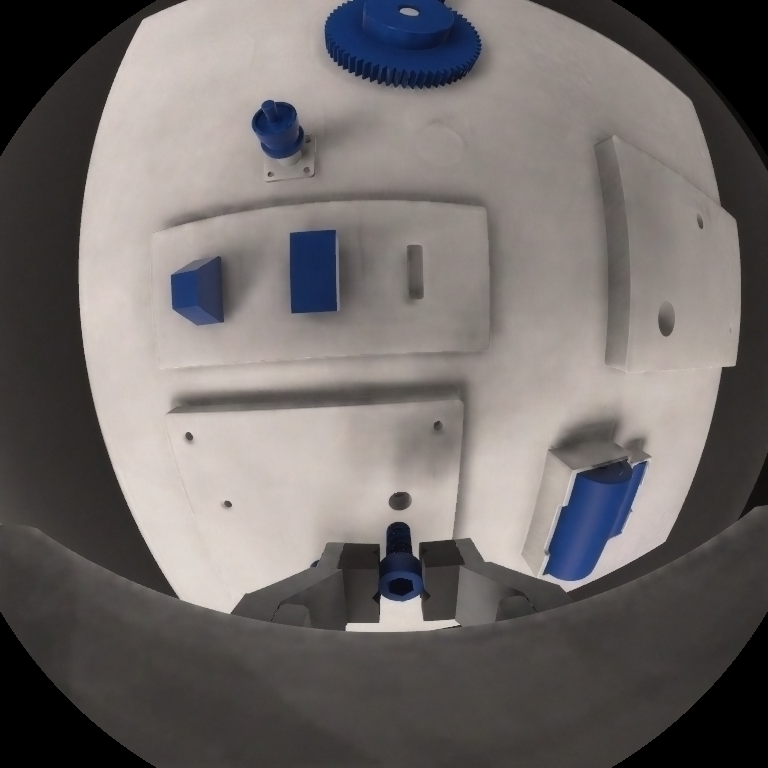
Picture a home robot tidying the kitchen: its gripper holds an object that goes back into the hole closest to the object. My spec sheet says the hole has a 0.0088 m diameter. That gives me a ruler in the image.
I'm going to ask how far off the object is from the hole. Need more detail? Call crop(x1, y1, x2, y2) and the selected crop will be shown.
crop(310, 460, 450, 600)
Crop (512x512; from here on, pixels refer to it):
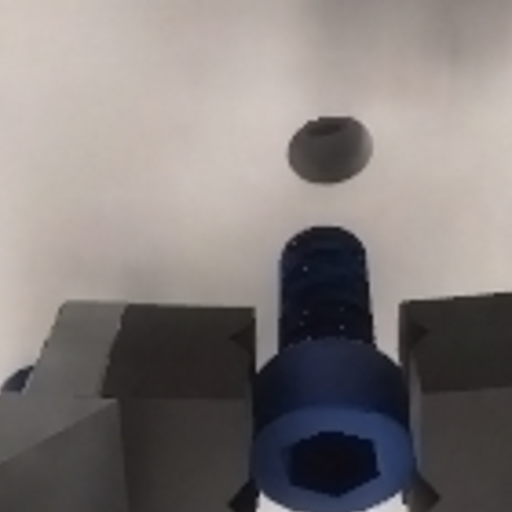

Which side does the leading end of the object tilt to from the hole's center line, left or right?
Right

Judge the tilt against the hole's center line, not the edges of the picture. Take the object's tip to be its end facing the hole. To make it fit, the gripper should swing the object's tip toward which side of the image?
Left

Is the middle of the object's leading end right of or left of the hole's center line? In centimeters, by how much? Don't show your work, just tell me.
Left, 0.31 cm

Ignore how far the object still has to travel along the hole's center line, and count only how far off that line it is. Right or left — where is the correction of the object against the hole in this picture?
Right

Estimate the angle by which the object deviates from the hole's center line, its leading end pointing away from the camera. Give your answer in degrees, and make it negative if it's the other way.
9

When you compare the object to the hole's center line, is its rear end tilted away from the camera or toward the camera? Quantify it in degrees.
Toward, 9°

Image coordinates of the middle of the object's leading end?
[322, 257]

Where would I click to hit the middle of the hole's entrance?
[331, 151]

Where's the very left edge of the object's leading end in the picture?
[280, 264]

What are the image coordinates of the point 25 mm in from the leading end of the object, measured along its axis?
[330, 438]

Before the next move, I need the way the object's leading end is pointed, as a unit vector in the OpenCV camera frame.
[0.02, -0.12, 0.99]

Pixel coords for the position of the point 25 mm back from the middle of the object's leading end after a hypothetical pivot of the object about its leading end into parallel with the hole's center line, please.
[367, 465]

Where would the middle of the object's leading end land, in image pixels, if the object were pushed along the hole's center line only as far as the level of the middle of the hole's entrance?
[302, 160]
